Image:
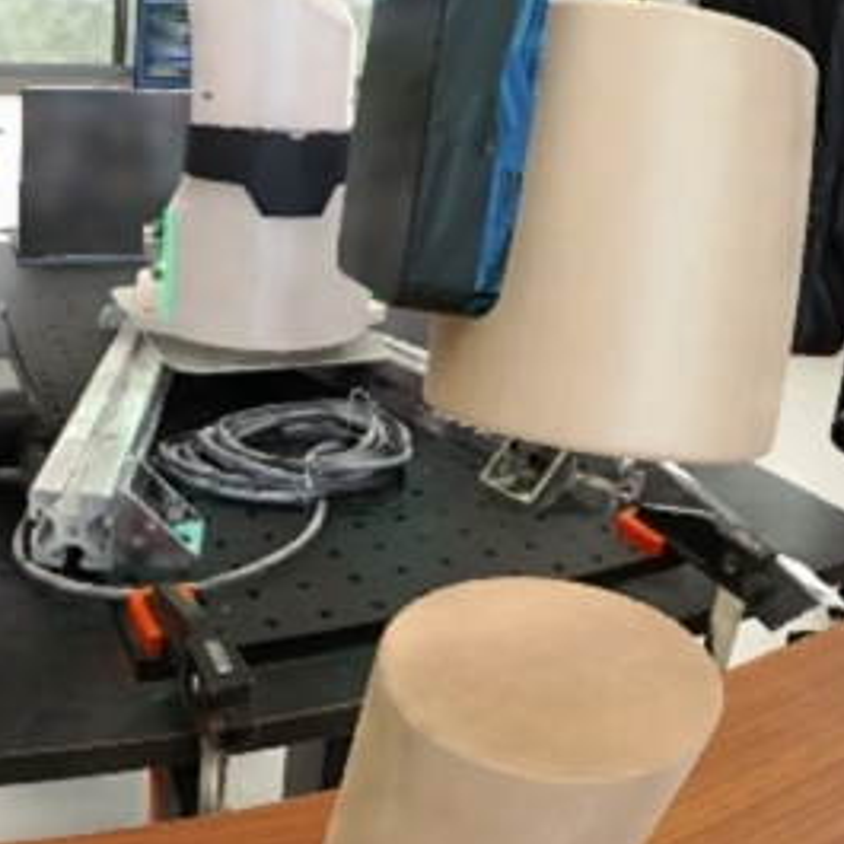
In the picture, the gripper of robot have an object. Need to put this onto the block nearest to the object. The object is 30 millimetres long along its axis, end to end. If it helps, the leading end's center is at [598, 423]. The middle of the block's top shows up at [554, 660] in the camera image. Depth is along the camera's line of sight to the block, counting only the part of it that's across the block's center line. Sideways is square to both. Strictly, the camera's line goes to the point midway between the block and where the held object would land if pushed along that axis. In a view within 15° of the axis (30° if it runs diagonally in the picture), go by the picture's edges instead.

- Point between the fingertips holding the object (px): [588, 318]
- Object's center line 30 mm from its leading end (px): [642, 49]
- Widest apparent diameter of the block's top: 350 px
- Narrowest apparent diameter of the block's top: 198 px
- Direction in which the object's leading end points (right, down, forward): [-0.12, 0.99, 0.04]
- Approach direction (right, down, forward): [-0.05, 0.98, 0.21]
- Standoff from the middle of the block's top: 22.3 mm
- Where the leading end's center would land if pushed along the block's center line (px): [552, 656]
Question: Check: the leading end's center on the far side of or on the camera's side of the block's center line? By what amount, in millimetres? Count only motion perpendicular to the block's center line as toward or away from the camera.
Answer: Far side, 0.6 mm
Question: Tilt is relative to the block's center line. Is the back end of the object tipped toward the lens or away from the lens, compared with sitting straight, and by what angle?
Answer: Away from the lens, 11°
